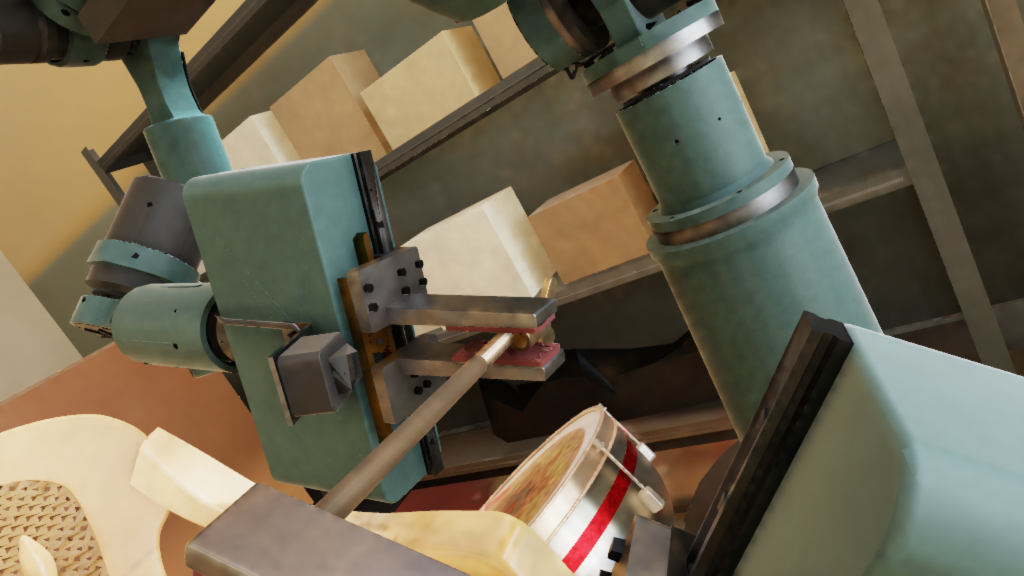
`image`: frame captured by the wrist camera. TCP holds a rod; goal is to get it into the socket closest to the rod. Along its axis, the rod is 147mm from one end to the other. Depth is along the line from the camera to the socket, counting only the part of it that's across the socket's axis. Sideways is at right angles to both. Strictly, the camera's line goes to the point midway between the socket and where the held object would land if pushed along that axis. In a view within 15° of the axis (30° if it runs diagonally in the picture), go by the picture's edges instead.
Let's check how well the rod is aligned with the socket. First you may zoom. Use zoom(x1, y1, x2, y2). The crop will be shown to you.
zoom(440, 300, 540, 400)
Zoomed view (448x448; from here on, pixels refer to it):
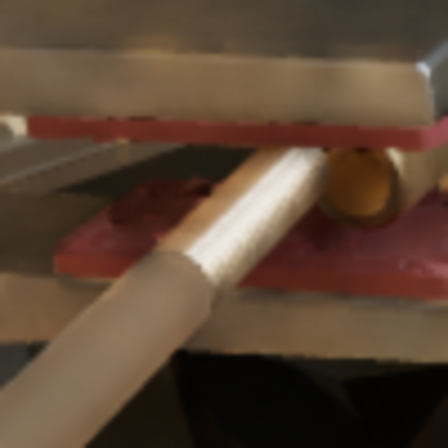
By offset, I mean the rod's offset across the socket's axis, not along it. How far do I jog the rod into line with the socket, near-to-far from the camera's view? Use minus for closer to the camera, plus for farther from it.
-2.7 mm
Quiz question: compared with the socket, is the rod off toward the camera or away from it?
Away from it
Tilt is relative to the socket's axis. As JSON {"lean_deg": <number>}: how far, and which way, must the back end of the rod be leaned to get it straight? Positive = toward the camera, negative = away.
{"lean_deg": -8}
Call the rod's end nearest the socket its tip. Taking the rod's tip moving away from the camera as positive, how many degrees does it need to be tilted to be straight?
-8°
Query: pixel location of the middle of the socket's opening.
x=353, y=179
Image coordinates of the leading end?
x=296, y=166
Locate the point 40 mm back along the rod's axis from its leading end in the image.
x=92, y=367
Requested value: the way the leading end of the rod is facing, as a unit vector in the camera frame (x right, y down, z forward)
[0.34, -0.28, 0.90]
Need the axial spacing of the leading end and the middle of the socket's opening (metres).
0.0012 m
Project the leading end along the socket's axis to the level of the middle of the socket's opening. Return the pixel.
x=303, y=160
